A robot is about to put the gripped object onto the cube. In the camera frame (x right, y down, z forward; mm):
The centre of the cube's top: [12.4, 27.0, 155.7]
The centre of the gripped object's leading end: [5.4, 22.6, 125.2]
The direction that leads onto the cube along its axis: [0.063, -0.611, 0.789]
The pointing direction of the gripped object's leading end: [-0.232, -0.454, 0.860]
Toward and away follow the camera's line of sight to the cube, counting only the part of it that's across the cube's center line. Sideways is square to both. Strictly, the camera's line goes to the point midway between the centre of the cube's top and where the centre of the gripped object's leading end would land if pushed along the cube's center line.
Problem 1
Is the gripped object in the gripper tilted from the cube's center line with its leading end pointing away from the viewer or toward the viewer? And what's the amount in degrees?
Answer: 10° away

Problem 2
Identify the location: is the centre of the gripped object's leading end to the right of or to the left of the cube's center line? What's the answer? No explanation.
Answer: Left

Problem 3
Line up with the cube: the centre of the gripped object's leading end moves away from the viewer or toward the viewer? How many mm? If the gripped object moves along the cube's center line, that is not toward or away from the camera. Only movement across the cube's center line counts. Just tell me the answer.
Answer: 22.3 mm away

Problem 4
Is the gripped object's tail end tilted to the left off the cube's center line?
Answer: No
